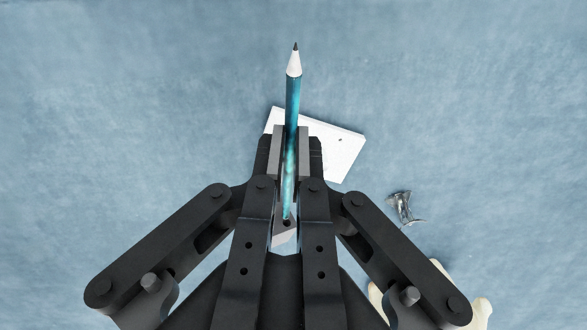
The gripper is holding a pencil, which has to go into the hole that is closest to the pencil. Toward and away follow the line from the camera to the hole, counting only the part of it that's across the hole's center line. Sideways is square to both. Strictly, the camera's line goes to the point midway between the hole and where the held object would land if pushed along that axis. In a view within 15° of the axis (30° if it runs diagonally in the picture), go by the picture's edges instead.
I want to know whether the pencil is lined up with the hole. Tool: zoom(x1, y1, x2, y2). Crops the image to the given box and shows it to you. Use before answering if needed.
zoom(240, 160, 340, 260)
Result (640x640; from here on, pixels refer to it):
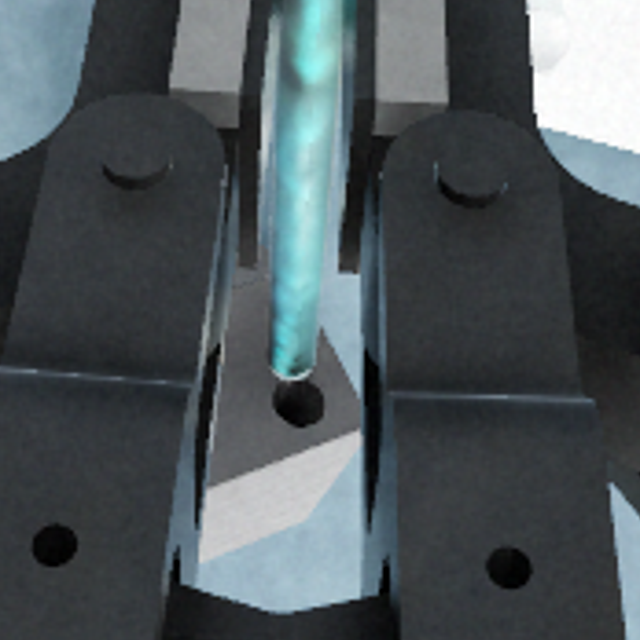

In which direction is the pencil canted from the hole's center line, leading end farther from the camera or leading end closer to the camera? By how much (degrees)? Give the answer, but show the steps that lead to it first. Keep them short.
Leading end at (290, 361)
50 mm back along its center line: (300, 197)
If it were straight, that would be at (403, 177)
The difference has a component of 63.2 px closer to the camera
At about 6.7 px/mm, that's 63.2 / 6.7 = 9.4 mm
Its rear end leans asin(9.4 / 50) = 11° that way, so its leading end points farther from the camera
Answer: 11 degrees farther

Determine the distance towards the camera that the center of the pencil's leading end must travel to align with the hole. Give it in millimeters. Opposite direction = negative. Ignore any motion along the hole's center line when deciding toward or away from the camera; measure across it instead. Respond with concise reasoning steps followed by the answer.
Leading end at (290, 361), hole at (298, 401)
Gap along the axis ≈ 7.1 mm
Pushed straight in, it lands at (277, 383)
Its miss has a component of 4.3 px farther from the camera
Scale that way ≈ 6.06 px/mm
Offset = 4.3 / 6.06 = 0.7 mm
Answer: 0.7

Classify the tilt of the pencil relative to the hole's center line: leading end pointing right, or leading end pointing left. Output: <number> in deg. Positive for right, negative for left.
10

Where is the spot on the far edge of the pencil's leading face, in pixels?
(301, 342)

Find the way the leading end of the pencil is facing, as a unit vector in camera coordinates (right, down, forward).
[-0.05, 0.54, 0.84]

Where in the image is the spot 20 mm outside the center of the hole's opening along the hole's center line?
(339, 339)

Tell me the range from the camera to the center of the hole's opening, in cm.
26.3 cm

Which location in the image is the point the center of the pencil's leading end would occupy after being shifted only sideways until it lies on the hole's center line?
(312, 380)
